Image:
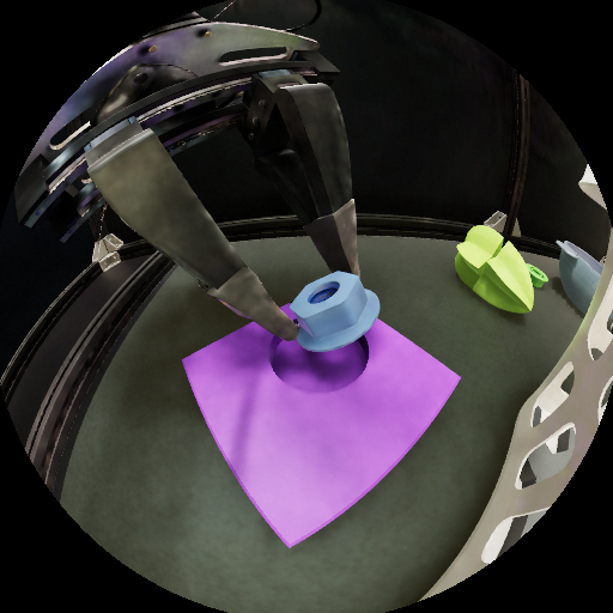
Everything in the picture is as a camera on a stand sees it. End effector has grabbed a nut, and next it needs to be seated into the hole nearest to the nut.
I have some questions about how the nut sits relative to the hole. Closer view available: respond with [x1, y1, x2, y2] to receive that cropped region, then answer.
[240, 220, 470, 450]
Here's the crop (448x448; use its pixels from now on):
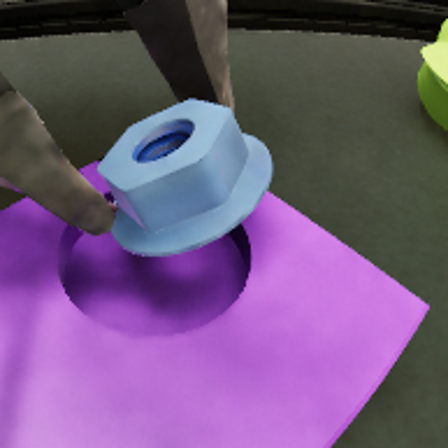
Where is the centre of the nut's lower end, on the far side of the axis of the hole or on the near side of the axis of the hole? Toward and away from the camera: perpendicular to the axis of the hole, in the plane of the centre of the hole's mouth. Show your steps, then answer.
Leading end at [189, 191], hole at [154, 248]
Gap along the axis ≈ 9.2 mm
Pushed straight in, it lands at [187, 223]
Its miss has a component of 26.1 px to the far side
Scale that way ≈ 3.77 px/mm
Offset = 26.1 / 3.77 = 6.9 mm
=> Far side
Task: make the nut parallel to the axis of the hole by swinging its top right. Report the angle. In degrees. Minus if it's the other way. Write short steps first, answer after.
Leading end at [189, 191]
10 mm back along its center line: [167, 150]
If it were straight, that would be at [191, 150]
The difference has a component of 23.9 px left
At about 5.56 px/mm, that's 23.9 / 5.56 = 4.3 mm
Its top leans asin(4.3 / 10) = 25° that way, so its leading end points right
=> 25
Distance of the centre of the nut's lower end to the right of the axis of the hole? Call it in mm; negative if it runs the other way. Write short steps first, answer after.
Leading end at [189, 191], hole at [154, 248]
Gap along the axis ≈ 9.2 mm
Pushed straight in, it lands at [187, 223]
Its miss has a component of 33.1 px right
Scale that way ≈ 4.93 px/mm
Offset = 33.1 / 4.93 = 6.7 mm
=> 6.7
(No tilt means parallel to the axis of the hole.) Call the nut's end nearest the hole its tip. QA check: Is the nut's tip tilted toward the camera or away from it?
The tip is tilted 8° toward the camera.
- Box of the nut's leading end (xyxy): [112, 137, 273, 258]
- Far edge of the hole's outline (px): [157, 182]
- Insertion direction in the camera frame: [0.06, 0.76, 0.65]
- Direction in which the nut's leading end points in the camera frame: [0.47, 0.76, 0.44]
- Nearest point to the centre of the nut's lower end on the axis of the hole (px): [153, 217]
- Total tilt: 27°
